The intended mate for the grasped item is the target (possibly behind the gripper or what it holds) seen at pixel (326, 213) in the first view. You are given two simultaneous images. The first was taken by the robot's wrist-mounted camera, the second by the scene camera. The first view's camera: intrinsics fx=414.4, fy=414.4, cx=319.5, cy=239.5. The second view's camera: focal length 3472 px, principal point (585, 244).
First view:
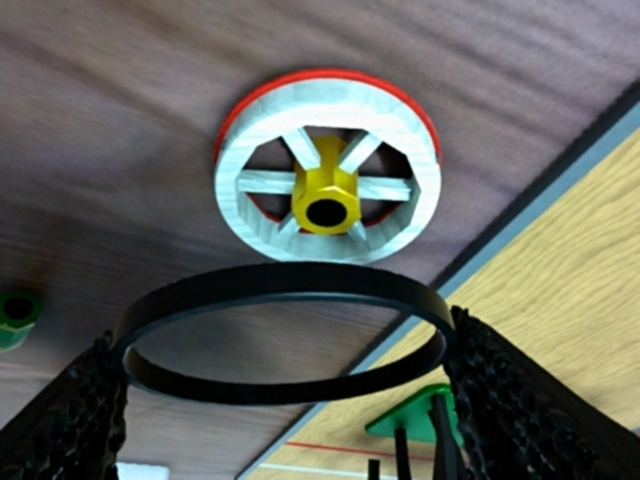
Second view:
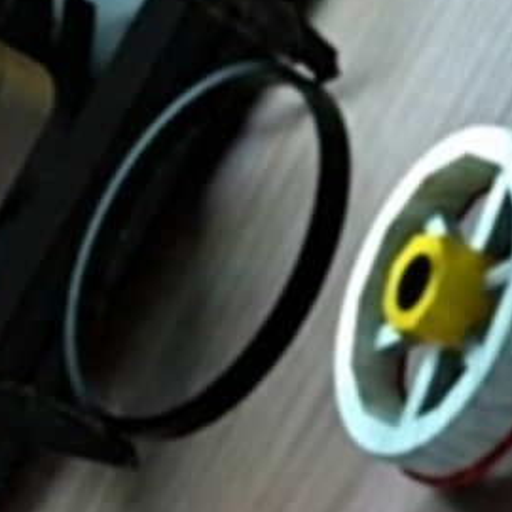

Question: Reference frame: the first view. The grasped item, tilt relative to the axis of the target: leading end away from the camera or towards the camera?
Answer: towards

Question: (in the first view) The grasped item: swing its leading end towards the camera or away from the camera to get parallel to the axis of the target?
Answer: away

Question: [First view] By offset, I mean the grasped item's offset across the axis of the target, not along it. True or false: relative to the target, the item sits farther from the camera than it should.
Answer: True

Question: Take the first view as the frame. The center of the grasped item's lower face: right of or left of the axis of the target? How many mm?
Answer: left, 8 mm

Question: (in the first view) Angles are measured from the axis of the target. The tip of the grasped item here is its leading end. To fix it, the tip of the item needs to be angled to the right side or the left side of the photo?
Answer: It needs to be angled to the right side.

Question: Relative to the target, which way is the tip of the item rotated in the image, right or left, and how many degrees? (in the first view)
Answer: Left, 5 degrees
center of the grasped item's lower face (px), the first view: (289, 342)
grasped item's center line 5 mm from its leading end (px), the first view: (289, 364)
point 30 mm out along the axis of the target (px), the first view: (325, 302)
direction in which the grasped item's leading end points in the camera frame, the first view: [-0.07, -0.83, 0.56]
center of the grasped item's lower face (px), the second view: (217, 255)
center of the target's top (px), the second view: (412, 282)
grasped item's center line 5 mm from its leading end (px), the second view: (196, 244)
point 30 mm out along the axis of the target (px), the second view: (276, 229)
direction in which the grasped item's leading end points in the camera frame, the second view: [0.70, 0.39, 0.60]
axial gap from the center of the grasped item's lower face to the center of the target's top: 40 mm
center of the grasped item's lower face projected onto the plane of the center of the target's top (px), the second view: (400, 325)
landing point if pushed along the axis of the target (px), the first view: (297, 215)

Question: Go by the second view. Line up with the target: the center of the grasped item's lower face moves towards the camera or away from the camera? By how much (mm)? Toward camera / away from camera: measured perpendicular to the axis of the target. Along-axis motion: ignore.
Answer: away, 2 mm

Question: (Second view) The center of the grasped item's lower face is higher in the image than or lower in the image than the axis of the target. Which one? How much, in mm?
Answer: lower, 8 mm

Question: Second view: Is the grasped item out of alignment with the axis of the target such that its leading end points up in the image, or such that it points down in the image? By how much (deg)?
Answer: down, 5 degrees

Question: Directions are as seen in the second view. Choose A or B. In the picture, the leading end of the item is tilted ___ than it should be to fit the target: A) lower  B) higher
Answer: A
